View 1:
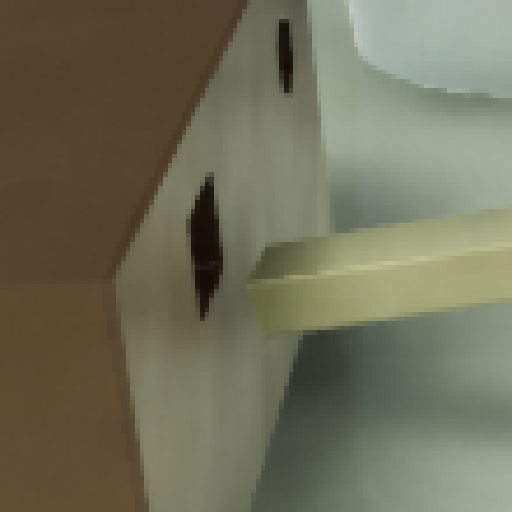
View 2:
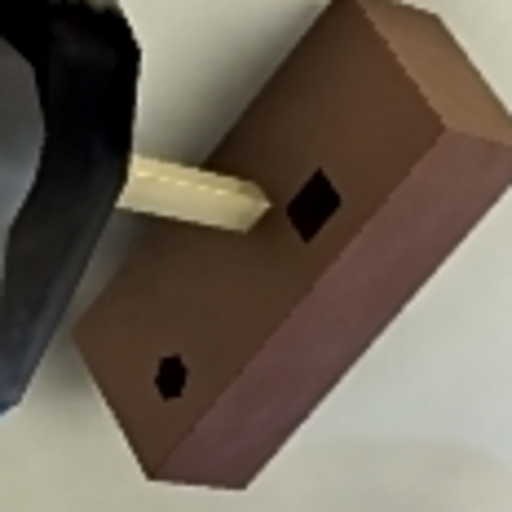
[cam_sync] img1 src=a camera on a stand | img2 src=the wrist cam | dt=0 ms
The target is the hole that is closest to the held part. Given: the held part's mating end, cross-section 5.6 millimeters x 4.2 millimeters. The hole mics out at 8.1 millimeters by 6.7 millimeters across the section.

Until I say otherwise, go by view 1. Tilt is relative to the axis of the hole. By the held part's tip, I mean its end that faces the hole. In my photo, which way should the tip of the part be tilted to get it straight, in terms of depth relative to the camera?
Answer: Toward the camera

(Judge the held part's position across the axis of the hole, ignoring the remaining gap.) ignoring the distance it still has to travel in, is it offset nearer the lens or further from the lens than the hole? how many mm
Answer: further from the lens, 9.4 mm

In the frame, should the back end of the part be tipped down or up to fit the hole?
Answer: down

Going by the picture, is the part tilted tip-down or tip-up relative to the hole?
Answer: tip-down

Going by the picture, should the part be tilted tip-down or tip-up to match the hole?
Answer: tip-up

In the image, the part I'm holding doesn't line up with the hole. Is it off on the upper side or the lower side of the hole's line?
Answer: lower
